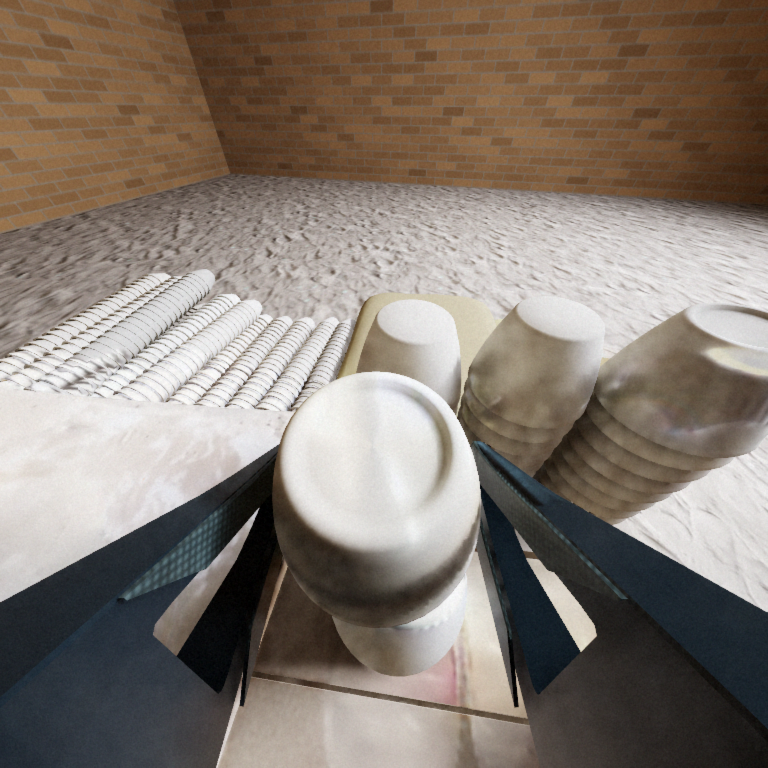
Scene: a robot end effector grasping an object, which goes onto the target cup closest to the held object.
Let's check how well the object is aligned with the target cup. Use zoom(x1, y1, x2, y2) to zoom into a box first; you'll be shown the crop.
zoom(140, 290, 510, 660)
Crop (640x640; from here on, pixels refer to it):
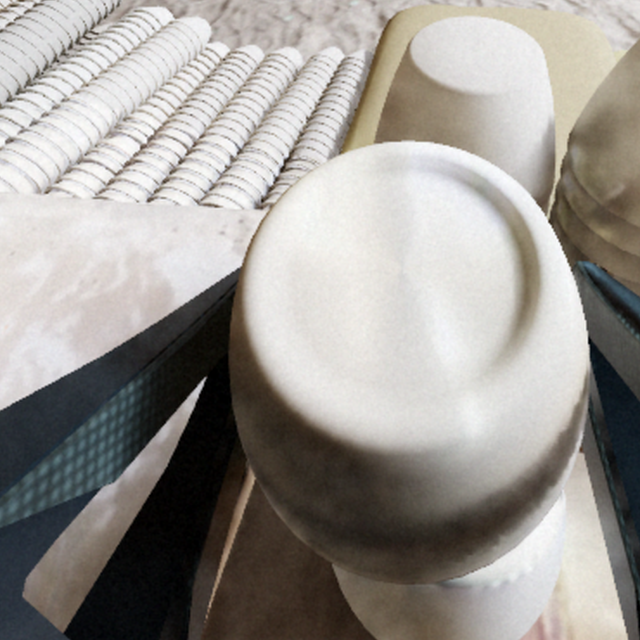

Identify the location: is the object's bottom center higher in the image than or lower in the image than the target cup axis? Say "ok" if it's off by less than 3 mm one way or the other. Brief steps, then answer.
Bottom at (413, 360), target cup at (453, 459)
Gap along the axis ≈ 23.6 mm
Pushed straight on, it lands at (414, 397)
Its miss has a component of 61.9 px toward the top of the picture
Scale that way ≈ 4.77 px/mm
Offset = 61.9 / 4.77 = 13.0 mm
Answer: higher

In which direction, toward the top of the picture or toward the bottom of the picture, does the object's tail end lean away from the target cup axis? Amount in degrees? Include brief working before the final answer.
Bottom at (413, 360)
30 mm back along its center line: (407, 310)
If it were straight, that would be at (412, 290)
The difference has a component of 20.0 px toward the bottom of the picture
At about 5.91 px/mm, that's 20.0 / 5.91 = 3.4 mm
Its tail end leans asin(3.4 / 30) = 7° that way, so its bottom points toward the top of the picture
Answer: down, 7°

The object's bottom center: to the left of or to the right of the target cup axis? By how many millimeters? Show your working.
Bottom at (413, 360), target cup at (453, 459)
Gap along the axis ≈ 23.6 mm
Pushed straight on, it lands at (414, 397)
Its miss has a component of 37.8 px left
Scale that way ≈ 4.25 px/mm
Offset = 37.8 / 4.25 = 8.9 mm
Answer: left, 8.9 mm
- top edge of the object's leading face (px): (415, 216)
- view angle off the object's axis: 14°
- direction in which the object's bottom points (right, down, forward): [0.02, 0.60, 0.80]
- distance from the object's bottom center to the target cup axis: 15.7 mm
